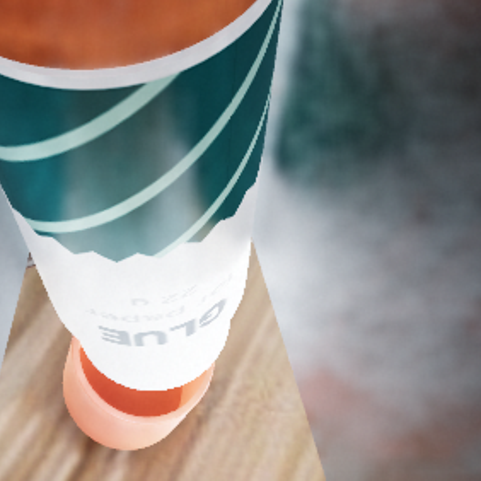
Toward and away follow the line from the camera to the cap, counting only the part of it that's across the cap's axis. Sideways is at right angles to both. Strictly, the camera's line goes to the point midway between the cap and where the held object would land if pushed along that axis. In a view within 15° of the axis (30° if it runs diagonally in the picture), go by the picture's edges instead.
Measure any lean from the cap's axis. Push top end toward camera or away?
away
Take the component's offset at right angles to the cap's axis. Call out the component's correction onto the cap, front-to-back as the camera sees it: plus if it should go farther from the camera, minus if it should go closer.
+4 mm
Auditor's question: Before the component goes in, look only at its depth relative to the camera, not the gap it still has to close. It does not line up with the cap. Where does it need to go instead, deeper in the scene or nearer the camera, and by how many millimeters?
Deeper in the scene, 4 mm
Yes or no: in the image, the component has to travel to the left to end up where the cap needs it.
No
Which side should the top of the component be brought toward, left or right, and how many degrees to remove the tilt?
Right, 10.9°
